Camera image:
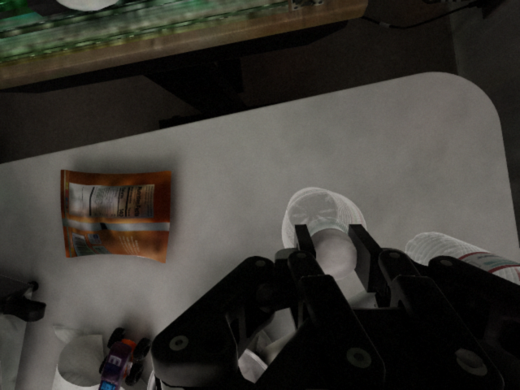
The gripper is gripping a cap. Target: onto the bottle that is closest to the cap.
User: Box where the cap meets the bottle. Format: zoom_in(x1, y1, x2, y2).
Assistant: zoom_in(290, 200, 390, 300)
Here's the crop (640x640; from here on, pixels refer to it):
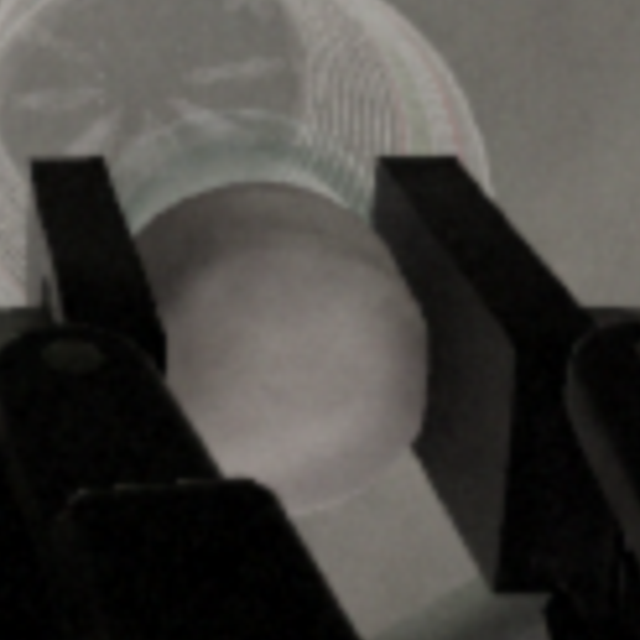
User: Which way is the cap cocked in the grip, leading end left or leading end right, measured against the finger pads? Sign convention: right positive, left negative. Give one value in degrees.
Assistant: 0
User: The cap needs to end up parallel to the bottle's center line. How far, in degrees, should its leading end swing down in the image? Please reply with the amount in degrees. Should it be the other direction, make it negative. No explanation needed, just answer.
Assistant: 14
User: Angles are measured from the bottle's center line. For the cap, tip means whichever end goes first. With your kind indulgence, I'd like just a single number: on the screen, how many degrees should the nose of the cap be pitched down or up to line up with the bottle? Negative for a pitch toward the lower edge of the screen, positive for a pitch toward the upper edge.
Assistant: -14°
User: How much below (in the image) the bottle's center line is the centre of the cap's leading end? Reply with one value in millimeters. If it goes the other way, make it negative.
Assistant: 0.7
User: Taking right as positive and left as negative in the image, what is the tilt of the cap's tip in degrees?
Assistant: -5°
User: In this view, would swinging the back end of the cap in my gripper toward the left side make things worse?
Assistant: No
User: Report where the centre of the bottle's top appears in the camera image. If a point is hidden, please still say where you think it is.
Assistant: [248, 281]
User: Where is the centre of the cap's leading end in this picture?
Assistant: [249, 321]
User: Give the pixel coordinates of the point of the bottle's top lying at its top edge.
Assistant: [250, 135]
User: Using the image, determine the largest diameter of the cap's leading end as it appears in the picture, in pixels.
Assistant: 310 px
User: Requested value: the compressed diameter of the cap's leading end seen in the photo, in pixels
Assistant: 269 px
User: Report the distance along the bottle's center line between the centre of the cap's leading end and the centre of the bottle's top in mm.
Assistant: Unclear when looking along the axis: roughly 0 to 17 mm. A side view would help.
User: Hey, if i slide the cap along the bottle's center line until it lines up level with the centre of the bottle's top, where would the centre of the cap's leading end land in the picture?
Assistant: [233, 288]
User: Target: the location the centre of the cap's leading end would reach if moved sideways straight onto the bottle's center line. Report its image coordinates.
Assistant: [266, 314]
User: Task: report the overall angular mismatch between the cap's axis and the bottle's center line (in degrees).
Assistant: 15°
